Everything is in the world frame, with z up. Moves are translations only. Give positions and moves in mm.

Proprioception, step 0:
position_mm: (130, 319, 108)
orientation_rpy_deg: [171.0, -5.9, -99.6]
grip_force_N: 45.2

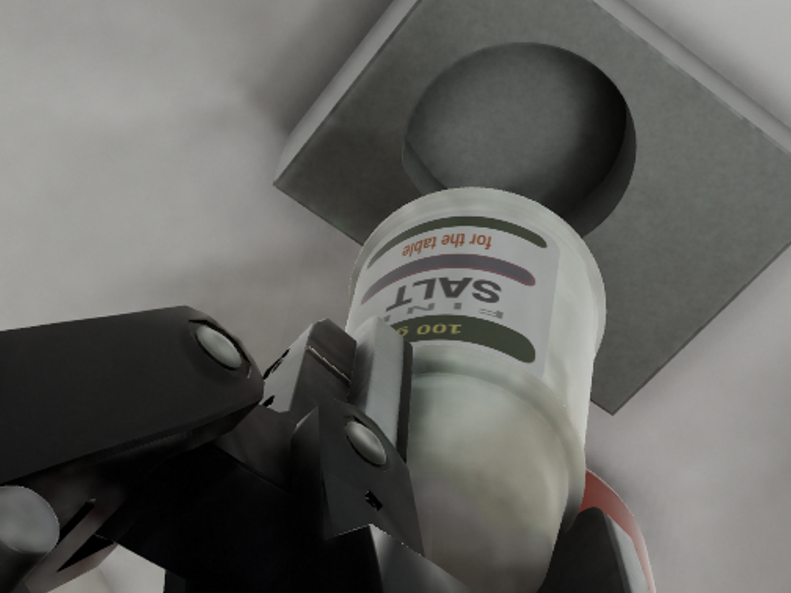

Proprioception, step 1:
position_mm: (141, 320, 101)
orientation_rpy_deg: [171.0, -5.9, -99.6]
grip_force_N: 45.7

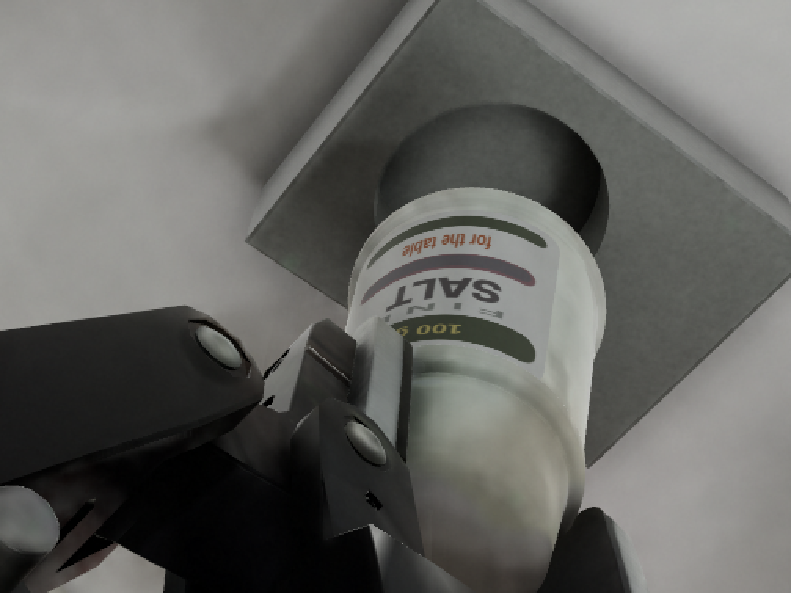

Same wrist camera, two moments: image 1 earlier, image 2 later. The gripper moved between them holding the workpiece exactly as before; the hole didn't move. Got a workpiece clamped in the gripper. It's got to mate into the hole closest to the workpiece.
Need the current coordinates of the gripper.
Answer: (141, 320, 101)
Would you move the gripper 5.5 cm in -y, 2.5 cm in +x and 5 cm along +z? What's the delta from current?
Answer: (25, -55, 50)
